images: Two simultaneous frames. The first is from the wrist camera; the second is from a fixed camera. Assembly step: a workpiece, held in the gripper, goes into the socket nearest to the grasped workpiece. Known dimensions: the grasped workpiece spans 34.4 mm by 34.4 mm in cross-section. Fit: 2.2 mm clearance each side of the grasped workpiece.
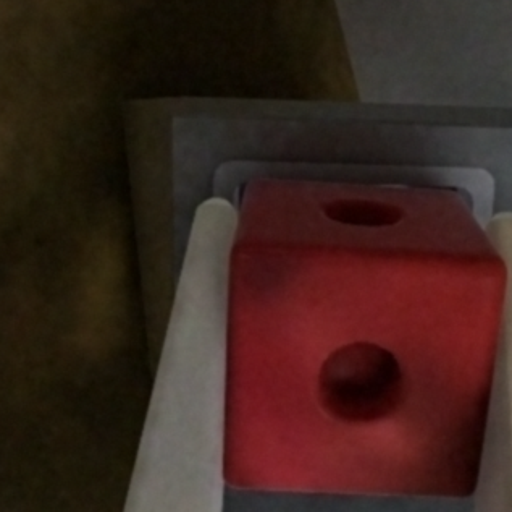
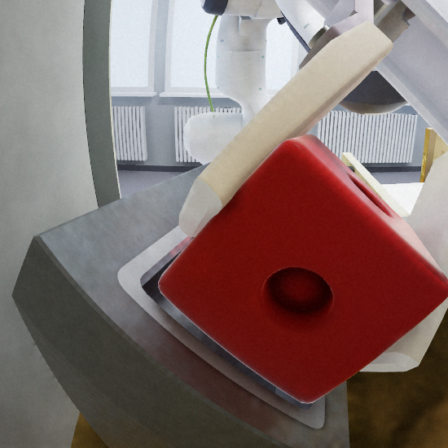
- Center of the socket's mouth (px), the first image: [349, 297]
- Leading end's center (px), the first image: [346, 282]
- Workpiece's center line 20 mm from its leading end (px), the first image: [353, 334]
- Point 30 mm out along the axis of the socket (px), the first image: [363, 381]
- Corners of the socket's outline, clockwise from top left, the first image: [233, 180], [474, 187], [454, 404], [231, 400]
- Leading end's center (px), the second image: [251, 309]
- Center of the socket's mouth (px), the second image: [248, 302]
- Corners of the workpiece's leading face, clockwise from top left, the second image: [149, 289], [216, 230], [316, 316], [306, 411]
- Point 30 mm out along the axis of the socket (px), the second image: [345, 209]
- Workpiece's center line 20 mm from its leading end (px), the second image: [316, 248]
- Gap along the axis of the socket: 1.0 mm
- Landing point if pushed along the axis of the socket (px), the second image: [248, 312]
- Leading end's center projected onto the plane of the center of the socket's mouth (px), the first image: [345, 279]

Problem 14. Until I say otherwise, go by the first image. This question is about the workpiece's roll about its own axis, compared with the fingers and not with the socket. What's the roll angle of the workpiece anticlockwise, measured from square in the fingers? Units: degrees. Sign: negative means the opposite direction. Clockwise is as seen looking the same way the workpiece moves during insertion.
-0.8

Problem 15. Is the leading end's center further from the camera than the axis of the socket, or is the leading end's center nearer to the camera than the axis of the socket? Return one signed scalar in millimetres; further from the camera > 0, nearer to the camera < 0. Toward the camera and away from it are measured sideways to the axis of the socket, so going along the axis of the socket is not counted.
-3.2

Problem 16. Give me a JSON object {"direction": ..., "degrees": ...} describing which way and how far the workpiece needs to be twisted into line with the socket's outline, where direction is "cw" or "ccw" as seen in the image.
{"direction": "ccw", "degrees": 1.7}

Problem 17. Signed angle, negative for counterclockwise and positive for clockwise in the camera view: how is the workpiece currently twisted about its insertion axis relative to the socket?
1.7°

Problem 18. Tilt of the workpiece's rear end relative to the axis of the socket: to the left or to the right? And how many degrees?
0.6° left

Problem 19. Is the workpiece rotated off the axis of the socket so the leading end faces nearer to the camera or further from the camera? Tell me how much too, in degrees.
1.0° nearer

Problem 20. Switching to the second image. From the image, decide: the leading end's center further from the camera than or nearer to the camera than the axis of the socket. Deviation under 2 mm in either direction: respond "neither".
Nearer
